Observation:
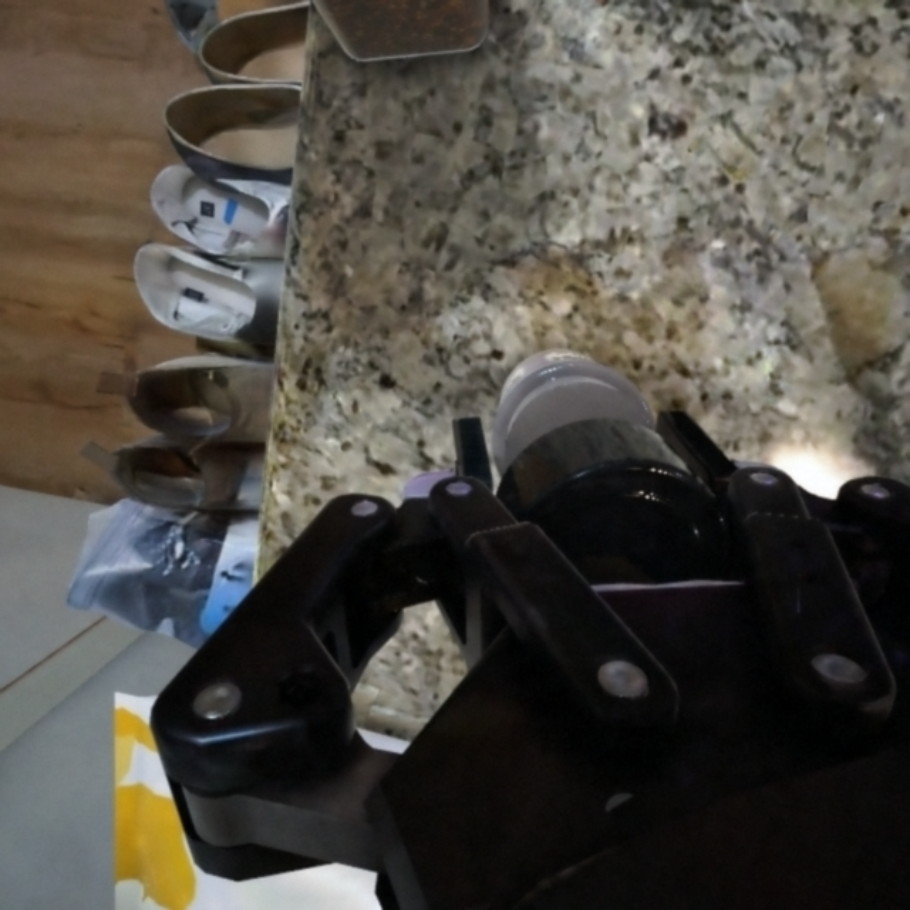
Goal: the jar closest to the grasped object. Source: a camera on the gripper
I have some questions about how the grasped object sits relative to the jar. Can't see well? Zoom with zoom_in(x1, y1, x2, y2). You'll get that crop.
zoom_in(420, 260, 850, 690)
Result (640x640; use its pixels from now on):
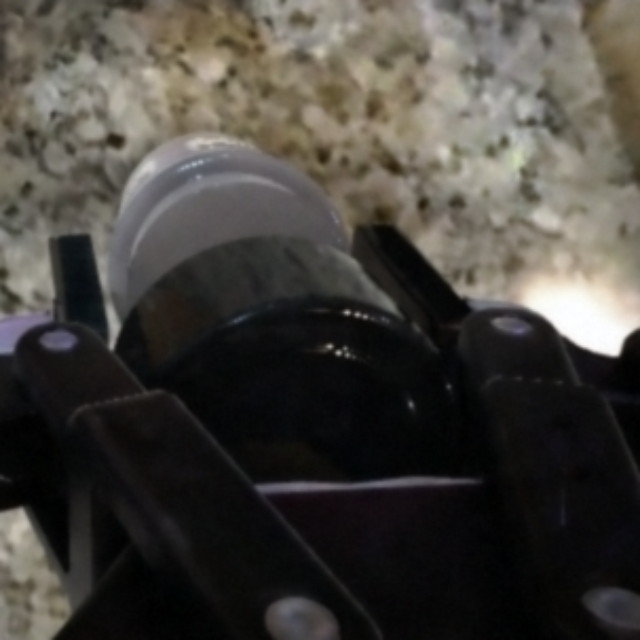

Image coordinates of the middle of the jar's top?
[238, 293]

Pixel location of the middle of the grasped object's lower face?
[255, 374]

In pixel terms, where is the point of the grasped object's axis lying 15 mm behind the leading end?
[282, 428]

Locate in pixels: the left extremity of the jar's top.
[125, 291]

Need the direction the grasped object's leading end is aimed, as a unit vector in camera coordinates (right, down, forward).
[-0.05, -0.41, 0.91]

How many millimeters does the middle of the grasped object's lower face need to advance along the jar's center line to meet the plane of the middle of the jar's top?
Can't tell exactly when looking along the axis: about 9 to 27 mm. A side view would settle it.

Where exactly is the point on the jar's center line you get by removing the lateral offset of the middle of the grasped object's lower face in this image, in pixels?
[253, 326]

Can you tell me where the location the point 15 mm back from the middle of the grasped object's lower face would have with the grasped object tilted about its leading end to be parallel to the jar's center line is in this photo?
[268, 406]

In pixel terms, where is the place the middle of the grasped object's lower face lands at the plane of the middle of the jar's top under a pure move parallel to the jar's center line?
[240, 334]

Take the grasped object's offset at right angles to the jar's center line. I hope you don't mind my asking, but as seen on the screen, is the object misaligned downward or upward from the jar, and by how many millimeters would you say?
Downward, 7.3 mm

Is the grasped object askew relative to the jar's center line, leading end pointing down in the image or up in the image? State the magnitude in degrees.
13° up

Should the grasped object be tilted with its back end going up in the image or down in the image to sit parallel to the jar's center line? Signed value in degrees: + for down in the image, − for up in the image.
-13

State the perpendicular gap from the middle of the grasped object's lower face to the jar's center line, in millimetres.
7.3
